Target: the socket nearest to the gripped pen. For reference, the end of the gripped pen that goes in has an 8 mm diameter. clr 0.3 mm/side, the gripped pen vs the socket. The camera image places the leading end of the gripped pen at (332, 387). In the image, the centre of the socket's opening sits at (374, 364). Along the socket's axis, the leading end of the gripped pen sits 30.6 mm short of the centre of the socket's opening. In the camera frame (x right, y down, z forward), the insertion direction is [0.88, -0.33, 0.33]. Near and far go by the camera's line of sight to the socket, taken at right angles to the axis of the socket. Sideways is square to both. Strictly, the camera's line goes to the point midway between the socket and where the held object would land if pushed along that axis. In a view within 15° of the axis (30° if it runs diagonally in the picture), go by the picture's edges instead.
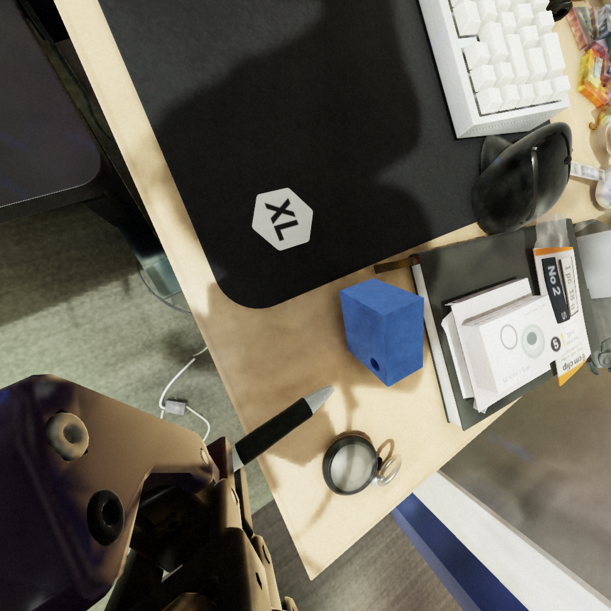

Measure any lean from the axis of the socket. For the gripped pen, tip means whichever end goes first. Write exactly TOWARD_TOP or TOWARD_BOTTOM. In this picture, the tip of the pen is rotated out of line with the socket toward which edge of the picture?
TOWARD_TOP
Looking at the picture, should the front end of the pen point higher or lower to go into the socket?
lower
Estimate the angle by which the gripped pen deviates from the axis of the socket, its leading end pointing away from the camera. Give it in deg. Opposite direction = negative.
1
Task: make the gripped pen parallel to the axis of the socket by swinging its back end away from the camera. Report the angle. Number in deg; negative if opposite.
1
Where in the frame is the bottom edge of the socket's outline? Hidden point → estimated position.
(378, 371)
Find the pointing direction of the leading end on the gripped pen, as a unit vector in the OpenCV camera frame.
[0.82, -0.43, 0.39]
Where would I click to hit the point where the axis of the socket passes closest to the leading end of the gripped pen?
(331, 387)
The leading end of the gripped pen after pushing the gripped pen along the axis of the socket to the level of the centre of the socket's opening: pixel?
(376, 364)
